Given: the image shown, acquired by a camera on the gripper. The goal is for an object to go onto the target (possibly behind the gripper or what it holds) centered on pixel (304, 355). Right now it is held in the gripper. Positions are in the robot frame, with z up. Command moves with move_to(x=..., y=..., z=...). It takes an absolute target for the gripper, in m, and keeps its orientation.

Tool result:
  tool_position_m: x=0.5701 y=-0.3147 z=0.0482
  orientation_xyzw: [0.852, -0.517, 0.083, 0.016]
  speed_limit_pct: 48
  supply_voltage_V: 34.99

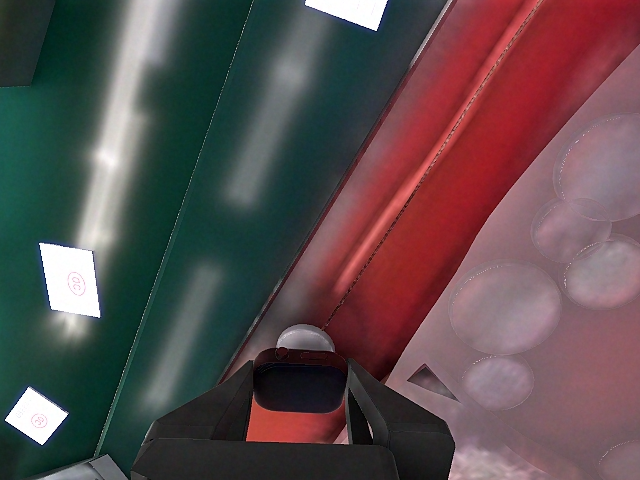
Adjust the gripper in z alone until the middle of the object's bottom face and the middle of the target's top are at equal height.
move_to(x=0.5701, y=-0.3147, z=0.0388)
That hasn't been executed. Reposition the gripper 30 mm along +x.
move_to(x=0.6001, y=-0.3147, z=0.0482)
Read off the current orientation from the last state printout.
[0.852, -0.517, 0.083, 0.016]
